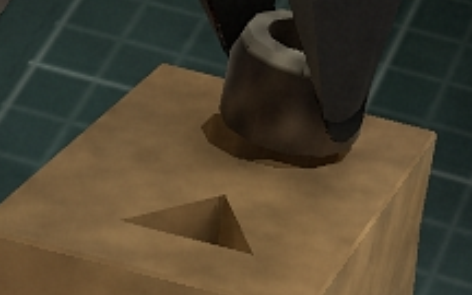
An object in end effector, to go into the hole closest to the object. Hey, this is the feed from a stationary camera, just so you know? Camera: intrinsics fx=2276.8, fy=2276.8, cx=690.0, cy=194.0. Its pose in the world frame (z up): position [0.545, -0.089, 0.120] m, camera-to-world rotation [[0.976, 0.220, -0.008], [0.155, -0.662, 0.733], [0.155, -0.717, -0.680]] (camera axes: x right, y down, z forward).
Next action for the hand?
Swing the object's tail end 3 degrees to the left and 4 degrees further from the camera, pivoting on its leading end. Move the object 1.4 mm to the left and 2.8 mm further from the camera. Then push it straight in.
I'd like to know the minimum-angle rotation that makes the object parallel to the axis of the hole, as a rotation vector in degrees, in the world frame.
[-3, -3, 1]
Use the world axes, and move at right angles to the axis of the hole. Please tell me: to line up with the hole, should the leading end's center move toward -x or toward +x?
-x
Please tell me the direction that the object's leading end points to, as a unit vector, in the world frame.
[-0.07, -0.30, -0.95]
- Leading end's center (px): (289, 122)
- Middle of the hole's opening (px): (276, 137)
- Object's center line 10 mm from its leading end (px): (303, 56)
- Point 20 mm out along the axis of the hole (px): (297, 0)
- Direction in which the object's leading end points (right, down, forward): [-0.27, 0.87, 0.42]
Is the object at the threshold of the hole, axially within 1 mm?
No
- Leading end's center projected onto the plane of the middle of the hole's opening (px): (285, 147)
